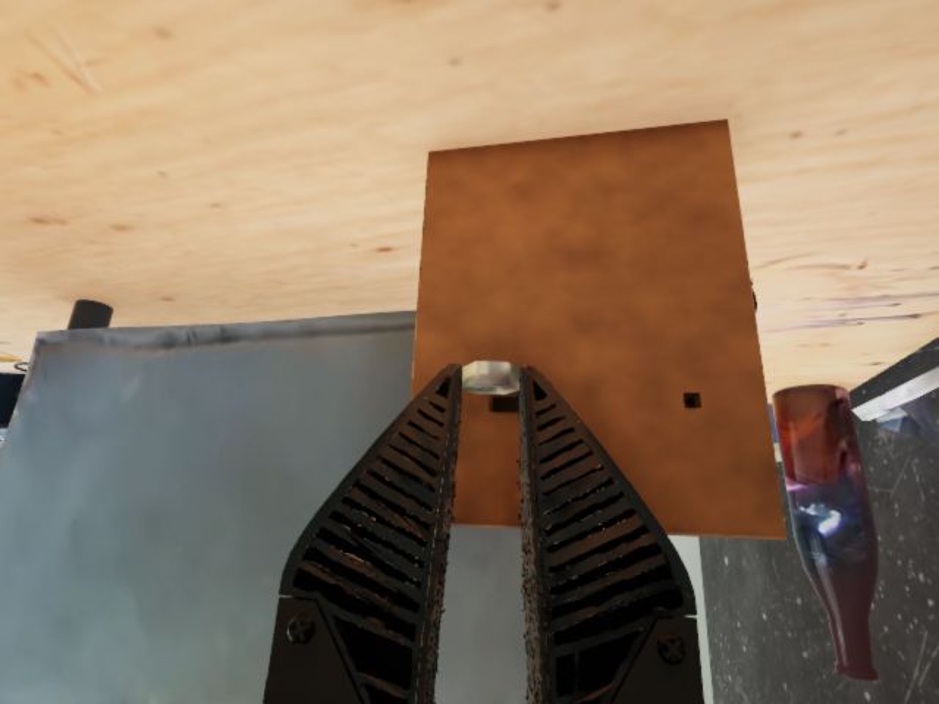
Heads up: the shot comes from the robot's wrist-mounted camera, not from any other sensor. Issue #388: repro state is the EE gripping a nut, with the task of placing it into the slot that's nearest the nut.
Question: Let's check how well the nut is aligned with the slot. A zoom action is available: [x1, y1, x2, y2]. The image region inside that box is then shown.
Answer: [450, 330, 600, 480]
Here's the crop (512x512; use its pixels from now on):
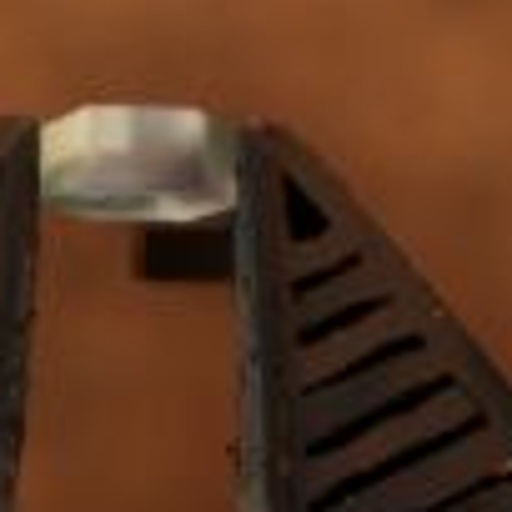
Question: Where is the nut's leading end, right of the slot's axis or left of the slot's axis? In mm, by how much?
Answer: 0.9 mm left
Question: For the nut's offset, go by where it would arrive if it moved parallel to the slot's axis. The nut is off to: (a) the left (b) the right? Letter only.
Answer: a
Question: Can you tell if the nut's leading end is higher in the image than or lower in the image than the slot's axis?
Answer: Lower
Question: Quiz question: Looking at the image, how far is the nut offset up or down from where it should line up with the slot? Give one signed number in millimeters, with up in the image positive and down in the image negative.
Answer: -3.5 mm
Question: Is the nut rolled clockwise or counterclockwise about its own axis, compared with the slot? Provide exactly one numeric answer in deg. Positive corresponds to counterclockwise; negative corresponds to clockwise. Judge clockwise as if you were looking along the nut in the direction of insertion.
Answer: 0
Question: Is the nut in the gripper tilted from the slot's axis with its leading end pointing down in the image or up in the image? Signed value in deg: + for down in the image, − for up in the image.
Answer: -2
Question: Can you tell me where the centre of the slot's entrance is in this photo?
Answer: (211,245)
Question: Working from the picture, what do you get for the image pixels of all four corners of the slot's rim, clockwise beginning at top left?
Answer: (133,212), (292,210), (292,279), (131,279)
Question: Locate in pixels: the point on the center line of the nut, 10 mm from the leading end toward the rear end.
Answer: (140,150)
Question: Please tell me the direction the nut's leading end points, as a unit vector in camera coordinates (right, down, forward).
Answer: [0.02, 0.28, 0.96]
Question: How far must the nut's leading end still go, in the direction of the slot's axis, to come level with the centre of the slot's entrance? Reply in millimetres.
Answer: Hard to tell from nearly end-on: about 27 to 44 mm. A look from the side would settle it.
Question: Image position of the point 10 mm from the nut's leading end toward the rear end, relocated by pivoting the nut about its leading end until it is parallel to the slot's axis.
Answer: (111,146)
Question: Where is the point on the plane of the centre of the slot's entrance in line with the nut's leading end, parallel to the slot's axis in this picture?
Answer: (202,284)
